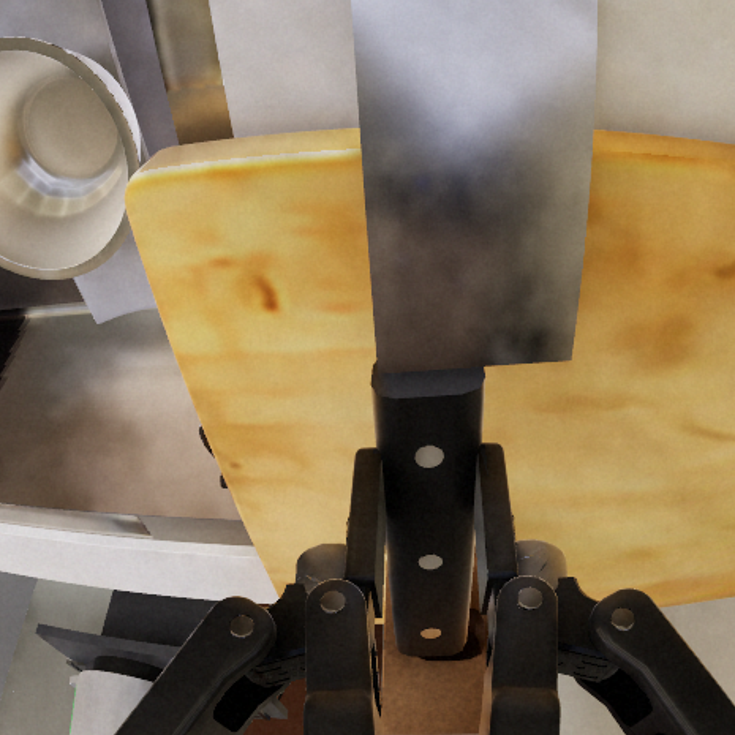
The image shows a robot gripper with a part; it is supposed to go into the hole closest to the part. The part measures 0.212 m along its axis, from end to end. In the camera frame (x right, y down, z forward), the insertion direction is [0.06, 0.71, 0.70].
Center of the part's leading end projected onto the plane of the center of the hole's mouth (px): (430, 635)
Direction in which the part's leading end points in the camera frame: [0.06, 0.83, 0.56]
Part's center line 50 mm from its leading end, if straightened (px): (429, 576)

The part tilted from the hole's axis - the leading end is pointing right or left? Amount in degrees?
0°
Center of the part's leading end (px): (430, 633)
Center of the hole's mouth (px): (447, 633)

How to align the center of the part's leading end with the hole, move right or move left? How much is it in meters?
Right, 0.0062 m

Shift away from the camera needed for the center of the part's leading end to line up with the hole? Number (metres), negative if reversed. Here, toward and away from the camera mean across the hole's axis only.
+0.0006

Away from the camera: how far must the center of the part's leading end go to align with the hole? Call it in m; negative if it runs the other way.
+0.0006

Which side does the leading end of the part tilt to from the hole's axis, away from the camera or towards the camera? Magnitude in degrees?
Towards, 10°

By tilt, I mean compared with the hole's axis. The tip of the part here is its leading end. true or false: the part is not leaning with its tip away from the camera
true
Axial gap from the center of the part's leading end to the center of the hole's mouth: 0.0015 m
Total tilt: 10°
